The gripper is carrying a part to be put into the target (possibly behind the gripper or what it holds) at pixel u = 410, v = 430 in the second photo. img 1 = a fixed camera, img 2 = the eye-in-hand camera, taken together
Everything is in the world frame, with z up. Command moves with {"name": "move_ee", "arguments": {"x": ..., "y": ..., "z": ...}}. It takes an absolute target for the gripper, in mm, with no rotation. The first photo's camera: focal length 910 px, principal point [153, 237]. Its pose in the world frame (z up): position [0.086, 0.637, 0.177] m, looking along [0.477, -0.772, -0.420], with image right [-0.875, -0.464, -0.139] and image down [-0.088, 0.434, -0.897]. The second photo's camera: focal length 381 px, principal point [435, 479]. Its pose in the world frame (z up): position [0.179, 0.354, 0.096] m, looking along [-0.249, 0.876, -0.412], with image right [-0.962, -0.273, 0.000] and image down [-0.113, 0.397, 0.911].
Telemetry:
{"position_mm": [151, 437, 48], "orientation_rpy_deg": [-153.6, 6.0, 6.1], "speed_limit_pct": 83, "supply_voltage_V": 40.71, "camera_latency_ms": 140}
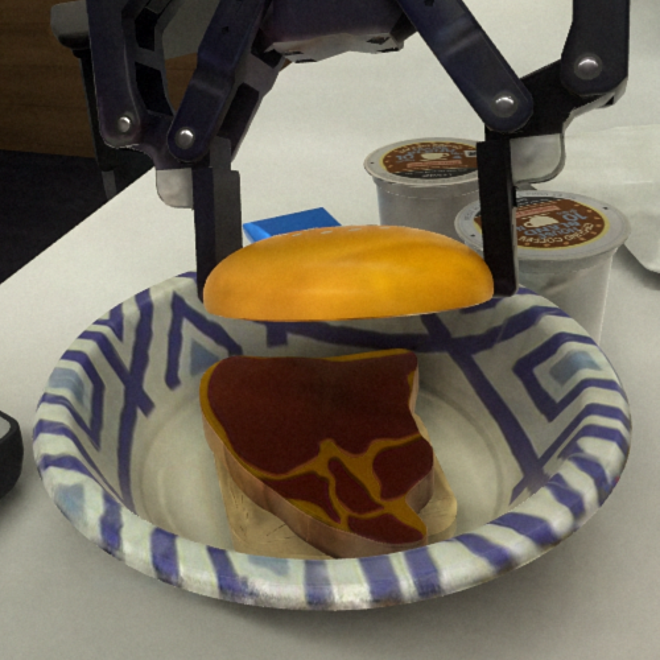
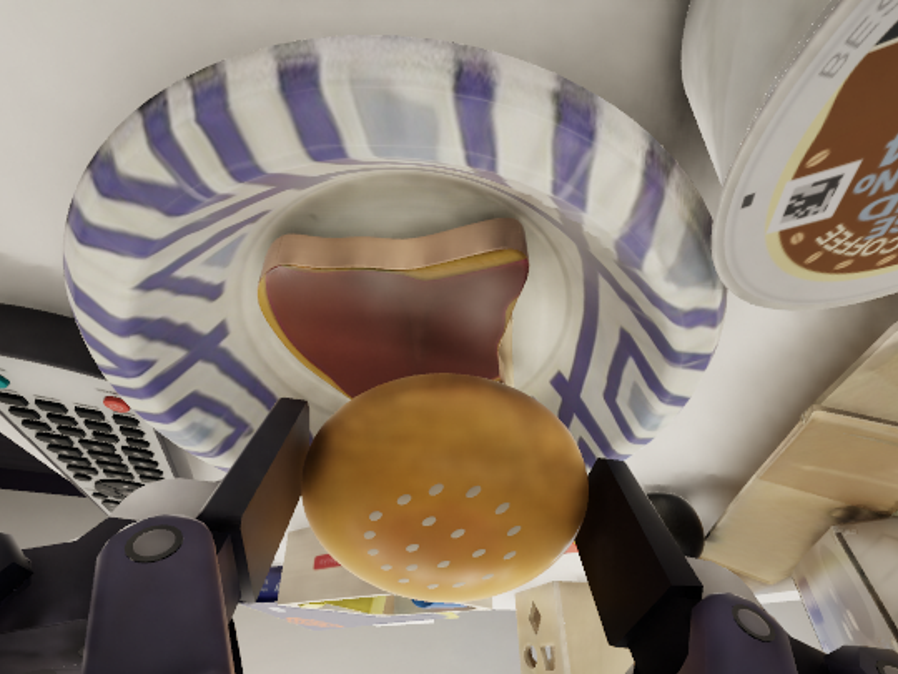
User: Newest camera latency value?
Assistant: 140 ms
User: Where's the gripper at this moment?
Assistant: [151, 437, 48]
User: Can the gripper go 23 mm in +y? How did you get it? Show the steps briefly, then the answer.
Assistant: Now at [151, 437, 48]
Move by [0, 23, 0]
x: 151 + 0 = 151
y: 437 + 23 = 460
z: 48 + 0 = 48
Answer: {"name": "move_ee", "arguments": {"x": 151, "y": 460, "z": 48}}
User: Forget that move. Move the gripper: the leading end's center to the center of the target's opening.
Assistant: {"name": "move_ee", "arguments": {"x": 160, "y": 439, "z": 28}}
